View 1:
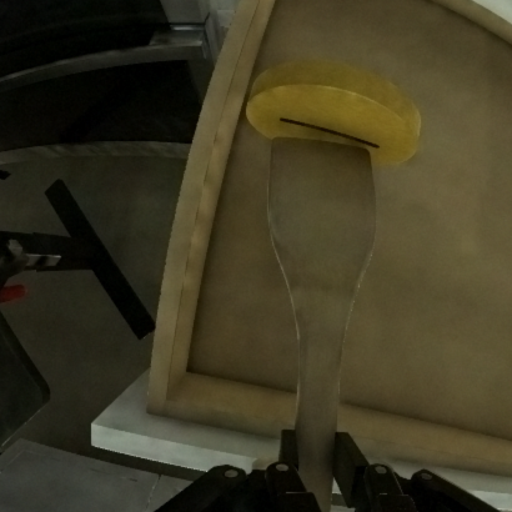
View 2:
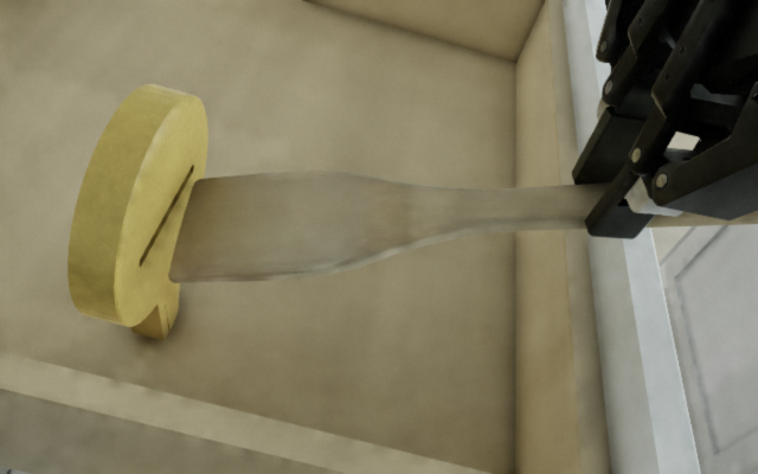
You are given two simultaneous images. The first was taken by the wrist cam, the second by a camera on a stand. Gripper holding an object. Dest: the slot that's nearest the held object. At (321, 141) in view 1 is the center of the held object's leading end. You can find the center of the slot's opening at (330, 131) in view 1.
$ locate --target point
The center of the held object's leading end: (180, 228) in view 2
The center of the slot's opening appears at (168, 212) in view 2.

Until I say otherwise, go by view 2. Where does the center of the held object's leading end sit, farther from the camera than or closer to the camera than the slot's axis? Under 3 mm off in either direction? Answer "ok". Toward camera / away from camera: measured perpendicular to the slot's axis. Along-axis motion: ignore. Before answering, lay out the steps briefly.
View 2: leading end at (180, 228), slot at (168, 212)
View 1: leading end at (321, 141), slot at (330, 131)
Let g be the gap along the axis, d the offset away from view 2's camera, and s the offset downward in view 2
s ≈ 5.4 mm
In view 2 it looks 6.6 mm out along the axis: 0.97 g + 0.26 d = 6.6
In view 1 it looks -4.0 mm across the axis (right is positive): 0.54 d - 0.84 s = -4.0
Solving: g = 6.5 mm, d = 1.0 mm
So: ok
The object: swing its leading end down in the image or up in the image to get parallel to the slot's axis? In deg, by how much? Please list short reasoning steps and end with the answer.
Leading end at (180, 228)
50 mm back along its center line: (293, 221)
If it were straight, that would be at (291, 258)
The difference has a component of 35.2 px up in the image
At about 2.29 px/mm, that's 35.2 / 2.29 = 15.4 mm
Its rear end leans asin(15.4 / 50) = 18° that way, so its leading end points down in the image
So: up, 18 degrees
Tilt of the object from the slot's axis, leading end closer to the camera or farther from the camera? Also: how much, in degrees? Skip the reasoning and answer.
farther, 8 degrees
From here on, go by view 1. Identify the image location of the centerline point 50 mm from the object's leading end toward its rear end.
(323, 207)
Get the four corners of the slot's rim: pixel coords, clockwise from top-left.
(280, 117), (380, 146), (377, 148), (279, 120)
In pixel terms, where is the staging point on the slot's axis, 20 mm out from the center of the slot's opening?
(324, 158)
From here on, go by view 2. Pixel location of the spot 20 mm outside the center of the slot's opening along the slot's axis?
(213, 224)
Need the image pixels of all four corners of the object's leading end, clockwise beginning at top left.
(191, 182), (193, 186), (167, 279), (165, 275)
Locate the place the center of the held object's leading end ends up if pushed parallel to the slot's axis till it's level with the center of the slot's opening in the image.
(165, 224)
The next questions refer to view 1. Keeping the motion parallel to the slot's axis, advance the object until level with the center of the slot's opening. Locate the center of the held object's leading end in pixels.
(323, 132)
